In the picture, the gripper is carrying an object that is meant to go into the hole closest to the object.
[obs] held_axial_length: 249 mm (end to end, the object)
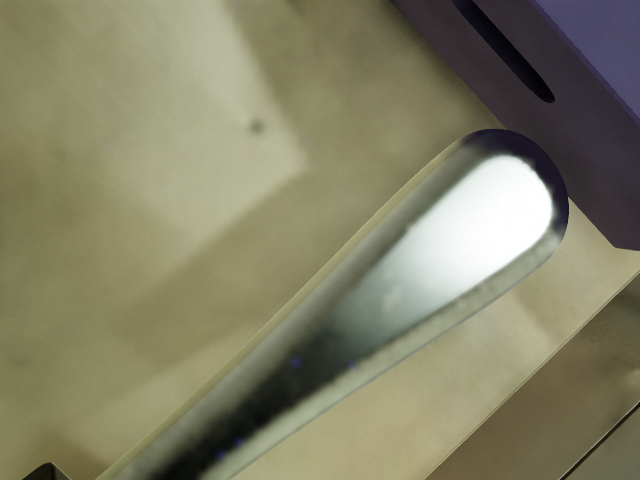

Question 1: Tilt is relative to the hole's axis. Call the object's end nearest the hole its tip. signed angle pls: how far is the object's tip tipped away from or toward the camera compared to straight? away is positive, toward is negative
+11°
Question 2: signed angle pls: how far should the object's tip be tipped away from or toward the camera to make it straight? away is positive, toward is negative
-11°
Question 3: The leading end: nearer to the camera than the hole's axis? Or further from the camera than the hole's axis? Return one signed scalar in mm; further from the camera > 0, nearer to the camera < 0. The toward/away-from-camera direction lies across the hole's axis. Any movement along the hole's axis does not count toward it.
5.9
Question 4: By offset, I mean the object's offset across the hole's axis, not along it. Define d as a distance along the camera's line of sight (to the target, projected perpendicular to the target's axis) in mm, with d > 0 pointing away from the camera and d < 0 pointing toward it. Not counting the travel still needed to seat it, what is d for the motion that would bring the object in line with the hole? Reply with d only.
-5.9
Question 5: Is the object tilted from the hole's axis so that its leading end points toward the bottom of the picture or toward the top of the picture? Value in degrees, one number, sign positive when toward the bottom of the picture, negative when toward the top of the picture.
5
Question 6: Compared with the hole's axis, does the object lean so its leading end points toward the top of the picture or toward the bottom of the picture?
down
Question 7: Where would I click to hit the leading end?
[549, 162]
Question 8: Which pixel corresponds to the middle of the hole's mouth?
[499, 44]
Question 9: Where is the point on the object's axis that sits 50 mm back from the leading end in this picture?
[319, 350]
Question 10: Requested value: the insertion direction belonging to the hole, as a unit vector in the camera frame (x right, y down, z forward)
[0.72, -0.70, 0.02]
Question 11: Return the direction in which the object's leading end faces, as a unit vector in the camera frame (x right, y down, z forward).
[0.77, -0.60, 0.20]
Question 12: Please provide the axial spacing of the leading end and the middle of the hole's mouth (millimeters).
6.0 mm
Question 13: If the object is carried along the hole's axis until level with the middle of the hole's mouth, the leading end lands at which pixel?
[574, 137]
